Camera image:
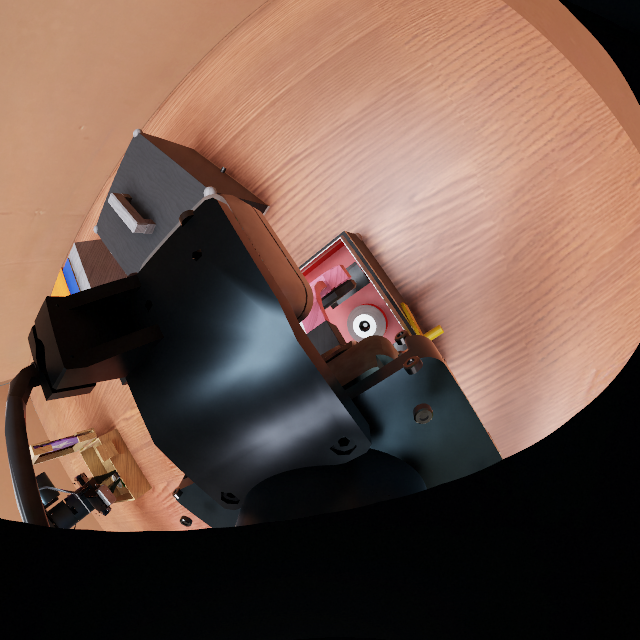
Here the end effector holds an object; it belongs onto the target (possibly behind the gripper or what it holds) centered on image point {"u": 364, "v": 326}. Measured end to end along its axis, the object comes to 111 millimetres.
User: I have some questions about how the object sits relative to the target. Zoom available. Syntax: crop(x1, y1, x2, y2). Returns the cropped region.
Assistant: crop(240, 260, 410, 430)
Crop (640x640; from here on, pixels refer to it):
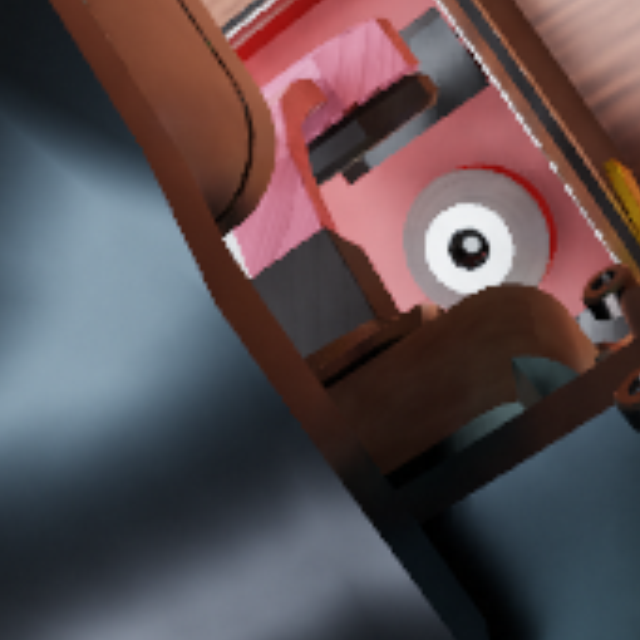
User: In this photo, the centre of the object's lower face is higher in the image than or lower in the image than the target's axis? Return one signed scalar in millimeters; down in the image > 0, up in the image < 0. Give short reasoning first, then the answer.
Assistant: Leading end at x=453, y=261, target at x=468, y=249
Gap along the axis ≈ 16.5 mm
Pushed straight on, it lands at x=470, y=248
Its miss has a component of 0.7 px up in the image
Scale that way ≈ 4.01 px/mm
Offset = 0.7 / 4.01 = 0.2 mm
=> -0.2
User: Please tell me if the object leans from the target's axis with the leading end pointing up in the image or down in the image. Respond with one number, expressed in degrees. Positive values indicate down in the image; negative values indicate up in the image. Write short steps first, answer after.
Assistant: Leading end at x=453, y=261
30 mm back along its center line: x=439, y=289
If it were straight, that would be at x=417, y=290
The difference has a component of 2.1 px up in the image
At about 4.68 px/mm, that's 2.1 / 4.68 = 0.4 mm
Its back end leans asin(0.4 / 30) = 1° that way, so its leading end points down in the image
=> +1
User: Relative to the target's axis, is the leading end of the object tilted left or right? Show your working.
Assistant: Leading end at x=453, y=261
30 mm back along its center line: x=439, y=289
If it were straight, that would be at x=417, y=290
The difference has a component of 21.5 px right
At about 4.64 px/mm, that's 21.5 / 4.64 = 4.6 mm
Its back end leans asin(4.6 / 30) = 9° that way, so its leading end points left
=> Left
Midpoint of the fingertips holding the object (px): x=387, y=389
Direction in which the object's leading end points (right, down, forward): [0.22, -0.16, 0.96]
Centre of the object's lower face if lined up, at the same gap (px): x=451, y=262
